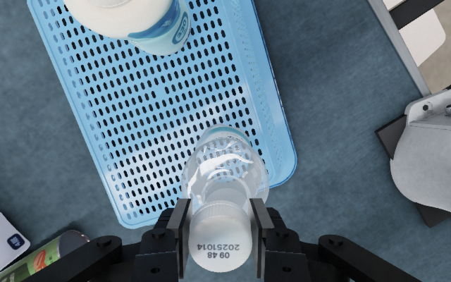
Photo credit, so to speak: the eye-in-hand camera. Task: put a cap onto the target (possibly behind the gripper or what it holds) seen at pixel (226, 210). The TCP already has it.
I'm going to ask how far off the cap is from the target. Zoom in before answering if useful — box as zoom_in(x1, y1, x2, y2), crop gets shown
zoom_in(160, 152, 290, 282)
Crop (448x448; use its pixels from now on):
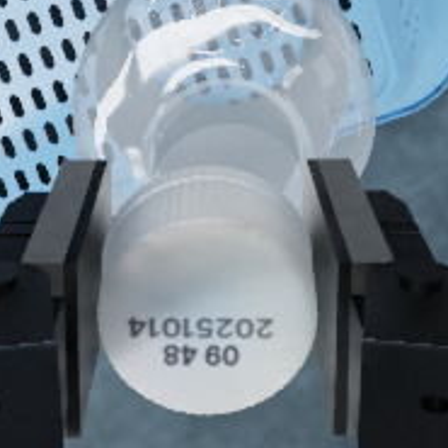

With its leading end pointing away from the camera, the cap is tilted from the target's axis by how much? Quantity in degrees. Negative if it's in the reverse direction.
-4

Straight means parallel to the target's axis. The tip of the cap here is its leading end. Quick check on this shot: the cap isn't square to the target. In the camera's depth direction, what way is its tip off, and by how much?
Toward the camera, 4°

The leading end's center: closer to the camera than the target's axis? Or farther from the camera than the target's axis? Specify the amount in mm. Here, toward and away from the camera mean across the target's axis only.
3.2 mm farther

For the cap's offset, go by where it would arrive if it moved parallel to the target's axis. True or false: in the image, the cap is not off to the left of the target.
False

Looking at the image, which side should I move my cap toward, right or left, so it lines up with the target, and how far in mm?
Right, 3.3 mm
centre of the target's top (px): (228, 199)
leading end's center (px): (207, 262)
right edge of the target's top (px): (307, 197)
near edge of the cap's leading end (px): (205, 164)
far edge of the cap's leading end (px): (210, 355)
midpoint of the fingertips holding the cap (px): (207, 237)
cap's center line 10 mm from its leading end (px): (207, 301)
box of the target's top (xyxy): [149, 123, 307, 273]
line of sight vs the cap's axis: 31 degrees
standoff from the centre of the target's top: 14.6 mm
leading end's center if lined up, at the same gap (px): (230, 240)
